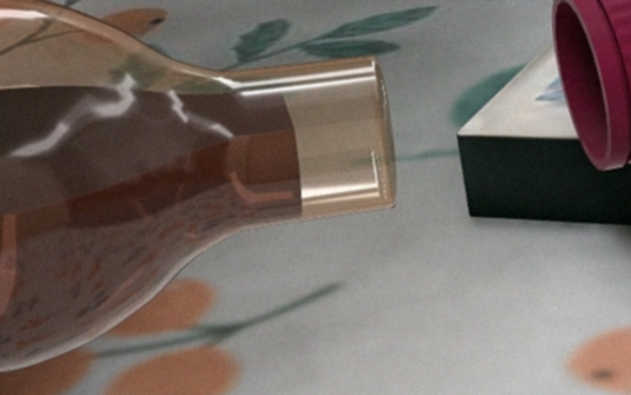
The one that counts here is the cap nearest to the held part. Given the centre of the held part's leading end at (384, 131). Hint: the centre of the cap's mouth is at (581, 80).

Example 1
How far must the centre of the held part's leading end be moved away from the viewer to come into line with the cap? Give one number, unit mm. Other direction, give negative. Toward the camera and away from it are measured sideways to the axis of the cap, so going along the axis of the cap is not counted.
0.3
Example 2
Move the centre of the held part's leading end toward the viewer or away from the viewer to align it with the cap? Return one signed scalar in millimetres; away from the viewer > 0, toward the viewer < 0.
0.3
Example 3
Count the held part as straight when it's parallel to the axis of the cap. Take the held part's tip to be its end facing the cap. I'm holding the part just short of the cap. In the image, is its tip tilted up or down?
Down
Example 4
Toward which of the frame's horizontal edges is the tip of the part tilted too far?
Toward the bottom edge
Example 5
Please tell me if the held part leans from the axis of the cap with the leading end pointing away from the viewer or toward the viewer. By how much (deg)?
Toward, 2°
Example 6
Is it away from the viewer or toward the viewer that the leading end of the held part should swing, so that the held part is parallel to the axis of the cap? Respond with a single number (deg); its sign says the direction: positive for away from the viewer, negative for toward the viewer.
2
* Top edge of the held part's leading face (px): (374, 53)
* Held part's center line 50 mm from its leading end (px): (78, 170)
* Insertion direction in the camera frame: [0.96, -0.25, 0.15]
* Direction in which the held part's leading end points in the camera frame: [0.98, -0.13, 0.12]
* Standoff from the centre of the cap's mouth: 34.2 mm
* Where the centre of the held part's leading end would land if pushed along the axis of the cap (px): (582, 81)
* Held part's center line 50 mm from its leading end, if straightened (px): (86, 206)
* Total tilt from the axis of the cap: 7°
